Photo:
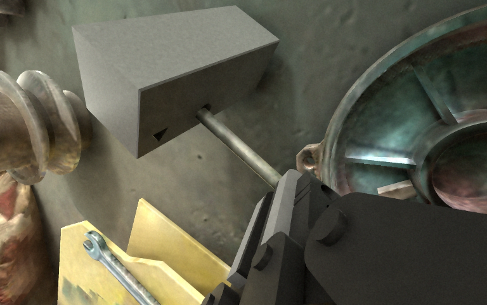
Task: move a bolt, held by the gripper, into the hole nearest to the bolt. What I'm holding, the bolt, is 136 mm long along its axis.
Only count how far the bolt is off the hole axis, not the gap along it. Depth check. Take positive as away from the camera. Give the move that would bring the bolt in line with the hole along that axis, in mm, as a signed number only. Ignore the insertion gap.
+5
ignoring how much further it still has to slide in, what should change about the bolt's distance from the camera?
make it farther
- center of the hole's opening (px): (204, 111)
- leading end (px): (200, 113)
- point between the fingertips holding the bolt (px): (295, 211)
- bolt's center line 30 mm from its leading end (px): (255, 162)
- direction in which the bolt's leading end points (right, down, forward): [-0.74, -0.66, 0.14]
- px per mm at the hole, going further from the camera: 0.9
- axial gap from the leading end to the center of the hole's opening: 1 mm
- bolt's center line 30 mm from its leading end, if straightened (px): (254, 162)
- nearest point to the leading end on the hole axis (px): (206, 113)
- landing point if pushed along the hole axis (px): (198, 111)
